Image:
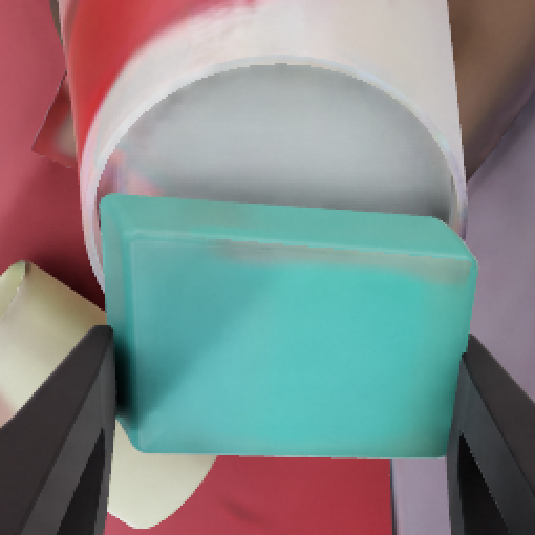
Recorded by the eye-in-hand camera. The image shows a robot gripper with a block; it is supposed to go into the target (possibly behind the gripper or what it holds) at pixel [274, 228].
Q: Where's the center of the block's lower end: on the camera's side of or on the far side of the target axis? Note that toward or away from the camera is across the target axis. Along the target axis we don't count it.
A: Far side
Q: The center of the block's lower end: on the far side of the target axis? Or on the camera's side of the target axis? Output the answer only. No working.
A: Far side
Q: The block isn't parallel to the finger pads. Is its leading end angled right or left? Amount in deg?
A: 0°
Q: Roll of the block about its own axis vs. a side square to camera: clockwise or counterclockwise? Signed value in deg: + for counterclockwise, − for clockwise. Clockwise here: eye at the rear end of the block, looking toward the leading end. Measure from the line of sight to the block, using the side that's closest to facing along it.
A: -2
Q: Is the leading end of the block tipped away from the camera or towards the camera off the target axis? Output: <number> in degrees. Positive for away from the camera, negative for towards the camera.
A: -3
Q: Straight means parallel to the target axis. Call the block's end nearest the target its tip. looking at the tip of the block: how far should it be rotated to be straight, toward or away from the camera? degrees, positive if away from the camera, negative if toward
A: +3°
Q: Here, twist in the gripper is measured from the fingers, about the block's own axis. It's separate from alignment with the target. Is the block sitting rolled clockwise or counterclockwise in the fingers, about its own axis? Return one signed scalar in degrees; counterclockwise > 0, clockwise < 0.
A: 0
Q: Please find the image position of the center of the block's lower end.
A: [274, 312]
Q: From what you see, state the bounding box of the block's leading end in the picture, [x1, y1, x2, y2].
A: [99, 191, 453, 419]
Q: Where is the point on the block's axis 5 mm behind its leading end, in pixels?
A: [274, 336]
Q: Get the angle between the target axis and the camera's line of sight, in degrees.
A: 34°
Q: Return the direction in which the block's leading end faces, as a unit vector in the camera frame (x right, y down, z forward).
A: [-0.05, -0.55, 0.83]
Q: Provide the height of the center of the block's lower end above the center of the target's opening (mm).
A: 3.8 mm
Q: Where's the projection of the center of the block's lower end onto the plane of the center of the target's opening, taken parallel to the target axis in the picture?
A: [274, 296]
